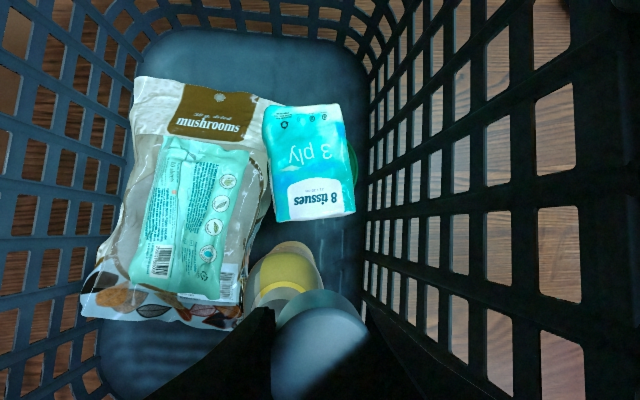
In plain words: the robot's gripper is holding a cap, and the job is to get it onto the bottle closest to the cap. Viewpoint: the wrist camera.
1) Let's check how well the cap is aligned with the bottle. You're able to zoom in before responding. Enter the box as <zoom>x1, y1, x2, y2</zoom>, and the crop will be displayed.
<zoom>190, 140, 450, 400</zoom>
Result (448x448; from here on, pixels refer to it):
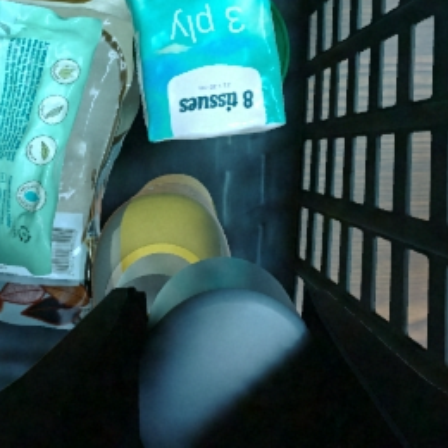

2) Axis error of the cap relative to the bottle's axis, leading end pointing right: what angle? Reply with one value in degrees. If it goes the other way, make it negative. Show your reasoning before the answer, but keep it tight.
Leading end at (222, 335)
20 mm back along its center line: (228, 377)
If it were straight, that would be at (229, 379)
The difference has a component of 1.6 px left
At about 5.9 px/mm, that's 1.6 / 5.9 = 0.3 mm
Its rear end leans asin(0.3 / 20) = 1° that way, so its leading end points right
=> +1

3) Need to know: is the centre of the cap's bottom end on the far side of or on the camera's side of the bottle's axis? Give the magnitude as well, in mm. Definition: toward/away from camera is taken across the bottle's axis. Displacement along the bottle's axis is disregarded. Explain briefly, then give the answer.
Leading end at (222, 335), bottle at (153, 329)
Gap along the axis ≈ 18.9 mm
Pushed straight on, it lands at (218, 307)
Its miss has a component of 23.5 px towards the camera
Scale that way ≈ 4.22 px/mm
Offset = 23.5 / 4.22 = 5.6 mm
=> Camera's side, 5.6 mm

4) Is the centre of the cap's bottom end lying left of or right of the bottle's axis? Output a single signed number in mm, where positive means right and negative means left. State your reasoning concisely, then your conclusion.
Leading end at (222, 335), bottle at (153, 329)
Gap along the axis ≈ 18.9 mm
Pushed straight on, it lands at (218, 307)
Its miss has a component of 63.5 px right
Scale that way ≈ 4.06 px/mm
Offset = 63.5 / 4.06 = 15.6 mm
=> +15.6

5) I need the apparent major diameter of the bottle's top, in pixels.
112 px

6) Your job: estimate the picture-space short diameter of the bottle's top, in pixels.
106 px

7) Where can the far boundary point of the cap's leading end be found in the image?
(219, 417)

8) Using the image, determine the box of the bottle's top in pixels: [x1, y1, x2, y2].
[99, 274, 206, 386]

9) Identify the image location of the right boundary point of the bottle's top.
(207, 330)

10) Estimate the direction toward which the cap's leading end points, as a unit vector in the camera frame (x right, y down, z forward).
[-0.05, 0.12, 0.99]

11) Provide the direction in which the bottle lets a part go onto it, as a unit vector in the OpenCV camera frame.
[-0.06, 0.10, 0.99]

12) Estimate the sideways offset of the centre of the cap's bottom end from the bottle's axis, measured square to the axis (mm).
16.6 mm
